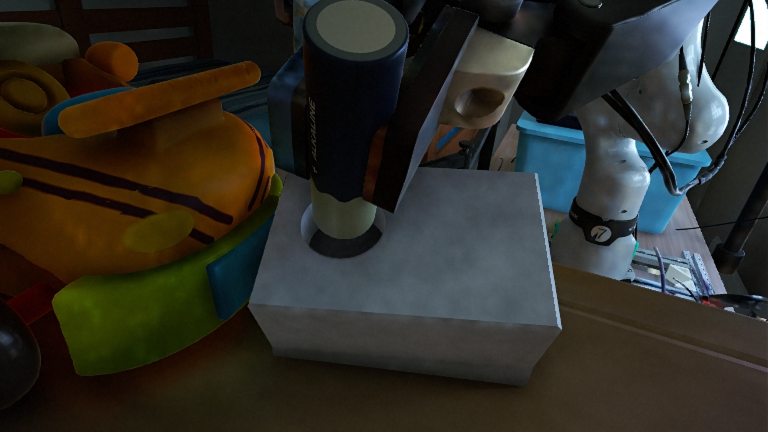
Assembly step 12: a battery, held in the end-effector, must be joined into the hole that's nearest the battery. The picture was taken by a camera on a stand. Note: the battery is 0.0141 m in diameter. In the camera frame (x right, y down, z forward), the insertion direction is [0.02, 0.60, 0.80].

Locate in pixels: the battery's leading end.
[343, 214]
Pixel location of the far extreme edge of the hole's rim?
[338, 190]
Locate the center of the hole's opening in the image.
[343, 222]
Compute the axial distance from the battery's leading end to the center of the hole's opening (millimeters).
2.2
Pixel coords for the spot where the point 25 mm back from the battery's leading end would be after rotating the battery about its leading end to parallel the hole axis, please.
[331, 133]
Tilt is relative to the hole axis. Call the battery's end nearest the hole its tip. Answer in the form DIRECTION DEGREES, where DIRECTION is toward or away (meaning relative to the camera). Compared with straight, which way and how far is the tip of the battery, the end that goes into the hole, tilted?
away 9
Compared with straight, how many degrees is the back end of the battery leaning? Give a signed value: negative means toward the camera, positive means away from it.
-9°
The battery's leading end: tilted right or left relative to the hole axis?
Left
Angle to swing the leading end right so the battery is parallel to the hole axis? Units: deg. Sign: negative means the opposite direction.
6
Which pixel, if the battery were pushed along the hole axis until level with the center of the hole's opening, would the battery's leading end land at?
[344, 220]
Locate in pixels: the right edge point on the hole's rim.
[384, 215]
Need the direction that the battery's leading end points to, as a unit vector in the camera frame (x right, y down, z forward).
[-0.11, 0.49, 0.87]
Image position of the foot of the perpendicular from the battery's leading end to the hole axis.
[342, 216]
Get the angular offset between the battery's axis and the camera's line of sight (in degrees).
29
